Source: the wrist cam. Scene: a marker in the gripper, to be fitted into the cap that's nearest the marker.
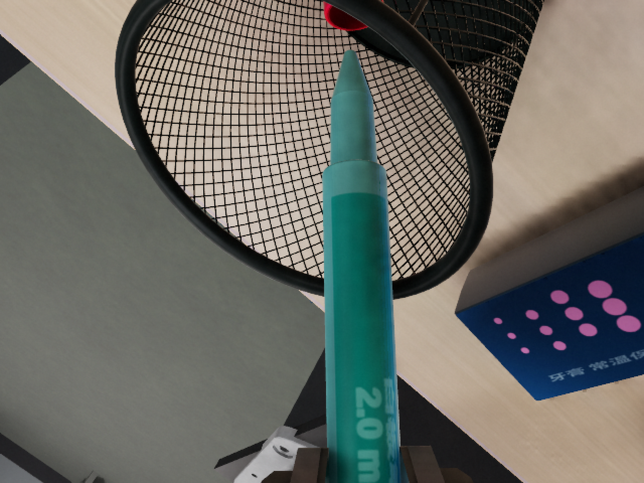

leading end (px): [350, 52]
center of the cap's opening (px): [354, 12]
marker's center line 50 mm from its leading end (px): [356, 228]
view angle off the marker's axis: 56 degrees
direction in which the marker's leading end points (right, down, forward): [-0.02, -0.95, 0.32]
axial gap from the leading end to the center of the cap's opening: 12.4 mm
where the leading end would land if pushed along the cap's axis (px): [345, 13]

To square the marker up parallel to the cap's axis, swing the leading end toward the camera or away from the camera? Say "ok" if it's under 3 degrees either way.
ok

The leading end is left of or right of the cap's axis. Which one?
left

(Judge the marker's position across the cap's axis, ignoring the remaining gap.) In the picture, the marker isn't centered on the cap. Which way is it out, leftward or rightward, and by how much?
Leftward, 2.4 mm

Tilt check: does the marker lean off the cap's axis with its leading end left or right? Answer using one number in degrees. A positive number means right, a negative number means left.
4

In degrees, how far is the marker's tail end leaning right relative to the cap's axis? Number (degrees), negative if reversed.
-4
